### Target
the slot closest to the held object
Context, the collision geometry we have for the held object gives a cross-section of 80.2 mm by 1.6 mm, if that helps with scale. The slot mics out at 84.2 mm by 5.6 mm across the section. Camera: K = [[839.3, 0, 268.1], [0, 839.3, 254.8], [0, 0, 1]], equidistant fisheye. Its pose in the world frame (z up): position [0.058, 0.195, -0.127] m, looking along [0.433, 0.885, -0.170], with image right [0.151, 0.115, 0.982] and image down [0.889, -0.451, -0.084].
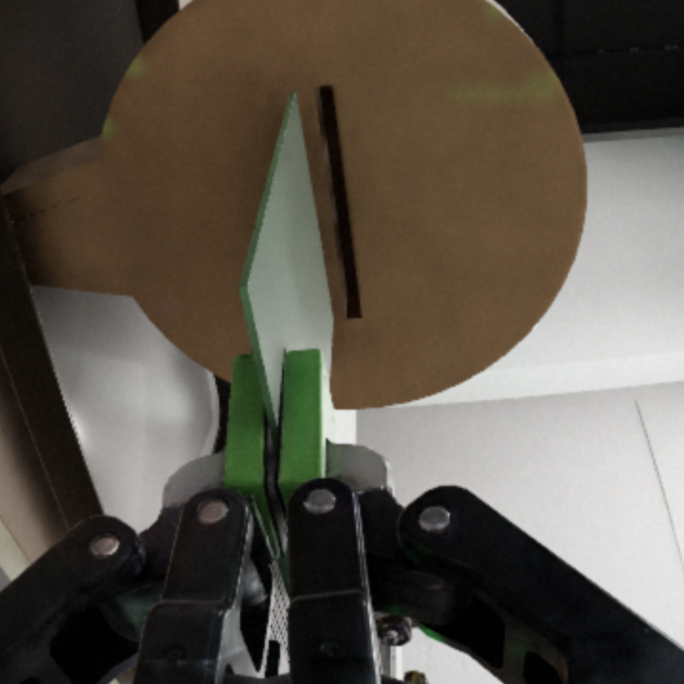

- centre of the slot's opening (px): (339, 209)
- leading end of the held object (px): (313, 211)
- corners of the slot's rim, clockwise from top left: (314, 86), (332, 84), (361, 317), (345, 319)
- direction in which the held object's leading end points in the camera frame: [0.10, -0.45, 0.89]
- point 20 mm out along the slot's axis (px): (337, 235)
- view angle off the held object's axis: 24 deg
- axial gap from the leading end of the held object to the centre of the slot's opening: 11 mm
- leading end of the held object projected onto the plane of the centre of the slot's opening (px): (315, 198)

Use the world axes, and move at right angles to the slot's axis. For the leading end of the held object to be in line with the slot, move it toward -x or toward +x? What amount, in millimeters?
5 mm +x

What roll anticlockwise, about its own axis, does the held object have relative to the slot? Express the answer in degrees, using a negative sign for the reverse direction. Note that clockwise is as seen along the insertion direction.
1

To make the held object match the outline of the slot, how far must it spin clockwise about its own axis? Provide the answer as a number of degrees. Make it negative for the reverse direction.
1

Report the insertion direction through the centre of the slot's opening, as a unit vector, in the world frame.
[0.00, 1.00, 0.00]

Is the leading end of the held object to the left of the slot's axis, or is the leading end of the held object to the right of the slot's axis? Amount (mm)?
8 mm left

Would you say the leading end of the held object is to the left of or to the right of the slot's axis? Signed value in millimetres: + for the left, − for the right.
8

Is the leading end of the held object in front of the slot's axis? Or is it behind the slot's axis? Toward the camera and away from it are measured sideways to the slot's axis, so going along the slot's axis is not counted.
in front

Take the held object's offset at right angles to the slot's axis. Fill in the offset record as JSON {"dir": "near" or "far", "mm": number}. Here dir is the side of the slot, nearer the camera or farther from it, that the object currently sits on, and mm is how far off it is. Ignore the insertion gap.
{"dir": "near", "mm": 3}

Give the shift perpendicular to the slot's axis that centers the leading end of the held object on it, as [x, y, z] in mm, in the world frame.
[4.7, 0.0, 7.4]

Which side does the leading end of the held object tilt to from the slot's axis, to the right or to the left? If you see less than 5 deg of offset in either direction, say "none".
none

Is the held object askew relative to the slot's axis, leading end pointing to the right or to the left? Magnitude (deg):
1 deg left

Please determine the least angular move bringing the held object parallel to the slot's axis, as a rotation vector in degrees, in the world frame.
[1, 0, 0]

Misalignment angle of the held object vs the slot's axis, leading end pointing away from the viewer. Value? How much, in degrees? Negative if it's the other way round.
0

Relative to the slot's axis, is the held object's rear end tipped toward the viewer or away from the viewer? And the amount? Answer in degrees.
0 deg
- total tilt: 1 deg
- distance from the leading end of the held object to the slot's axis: 9 mm
